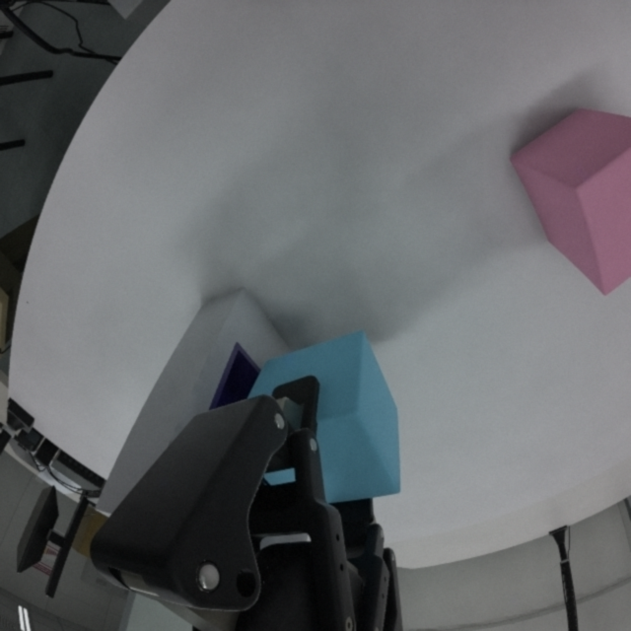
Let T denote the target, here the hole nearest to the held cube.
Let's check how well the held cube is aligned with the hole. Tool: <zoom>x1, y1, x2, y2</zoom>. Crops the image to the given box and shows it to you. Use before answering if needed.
<zoom>90, 260, 420, 590</zoom>
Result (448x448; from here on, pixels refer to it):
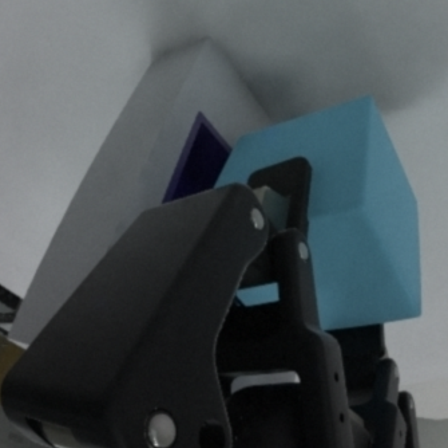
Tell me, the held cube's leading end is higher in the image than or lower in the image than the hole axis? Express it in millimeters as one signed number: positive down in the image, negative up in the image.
4.5
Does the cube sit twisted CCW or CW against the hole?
It sits twisted 10.6° CW.
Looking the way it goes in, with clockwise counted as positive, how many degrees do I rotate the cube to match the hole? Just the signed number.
-10.6
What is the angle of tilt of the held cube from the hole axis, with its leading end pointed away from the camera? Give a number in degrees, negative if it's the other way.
-1.2
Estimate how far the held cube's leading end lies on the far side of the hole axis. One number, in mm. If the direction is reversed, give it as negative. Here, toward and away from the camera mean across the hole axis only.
10.7
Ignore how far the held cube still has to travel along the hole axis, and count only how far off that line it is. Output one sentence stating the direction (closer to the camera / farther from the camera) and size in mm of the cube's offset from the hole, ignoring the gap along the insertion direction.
The cube is 10.7 mm farther from the camera.
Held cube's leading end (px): (254, 234)
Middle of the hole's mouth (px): (227, 228)
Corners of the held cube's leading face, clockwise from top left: (238, 135), (299, 229), (273, 335), (185, 240)
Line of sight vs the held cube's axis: 58.5 deg
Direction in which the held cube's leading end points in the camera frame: [-0.89, 0.32, 0.33]
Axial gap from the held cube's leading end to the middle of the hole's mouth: 4.7 mm
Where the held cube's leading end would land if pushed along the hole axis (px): (244, 236)
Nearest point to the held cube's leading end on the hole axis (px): (237, 226)
